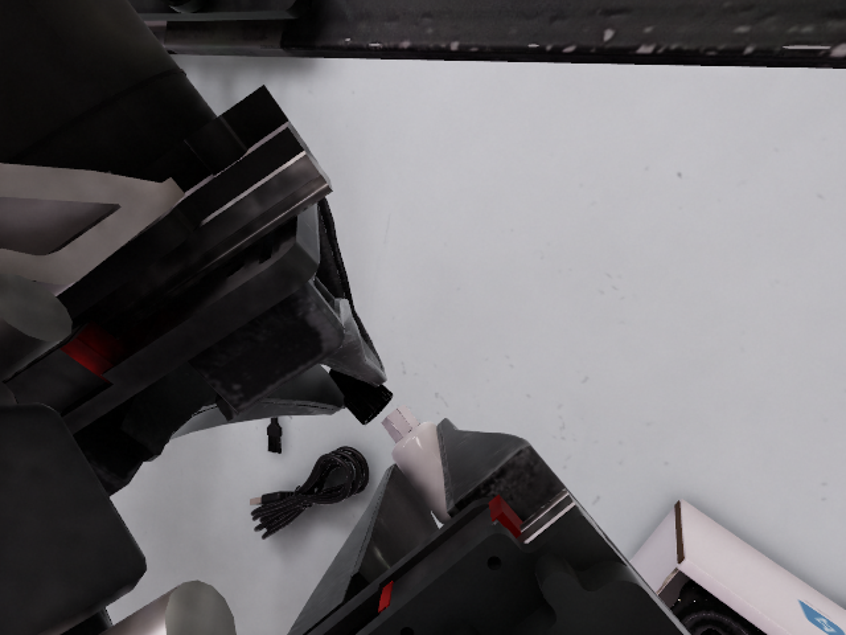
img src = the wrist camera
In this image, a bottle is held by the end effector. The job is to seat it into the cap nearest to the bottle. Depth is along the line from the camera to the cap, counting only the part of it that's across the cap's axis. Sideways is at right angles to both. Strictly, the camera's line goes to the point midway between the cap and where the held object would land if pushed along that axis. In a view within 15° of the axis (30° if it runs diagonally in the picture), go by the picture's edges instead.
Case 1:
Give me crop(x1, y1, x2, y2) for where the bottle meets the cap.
crop(350, 370, 490, 510)
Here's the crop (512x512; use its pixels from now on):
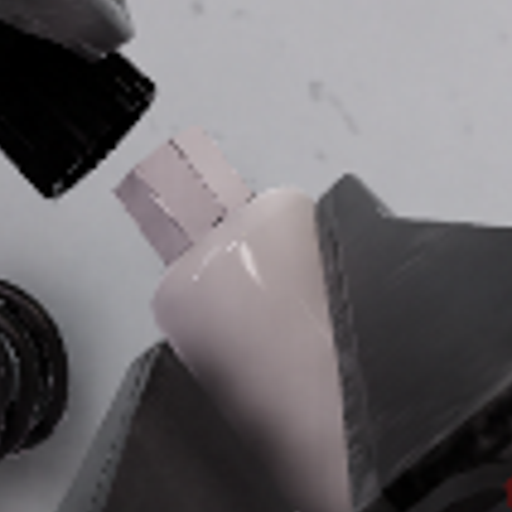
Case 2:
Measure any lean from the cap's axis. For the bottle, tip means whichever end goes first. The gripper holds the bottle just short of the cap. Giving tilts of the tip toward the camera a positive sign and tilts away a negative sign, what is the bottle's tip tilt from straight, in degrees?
-5°
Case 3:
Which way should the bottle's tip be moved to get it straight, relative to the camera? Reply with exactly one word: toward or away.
toward
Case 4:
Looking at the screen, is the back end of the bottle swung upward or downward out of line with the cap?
downward
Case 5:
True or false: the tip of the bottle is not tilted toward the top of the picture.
False
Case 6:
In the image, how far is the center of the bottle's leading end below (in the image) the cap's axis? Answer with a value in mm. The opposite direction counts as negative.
-3
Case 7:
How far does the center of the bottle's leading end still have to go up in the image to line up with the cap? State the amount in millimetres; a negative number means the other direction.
-3
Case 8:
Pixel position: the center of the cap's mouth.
[105, 145]
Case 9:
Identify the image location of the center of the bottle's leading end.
[158, 160]
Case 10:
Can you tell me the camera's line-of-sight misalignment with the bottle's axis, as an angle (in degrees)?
79
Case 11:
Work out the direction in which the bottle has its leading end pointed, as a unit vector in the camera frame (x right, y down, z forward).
[-0.62, -0.72, 0.30]
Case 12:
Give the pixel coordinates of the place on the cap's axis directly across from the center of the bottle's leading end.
[139, 180]
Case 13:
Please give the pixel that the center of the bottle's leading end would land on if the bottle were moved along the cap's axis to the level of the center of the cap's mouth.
[123, 126]
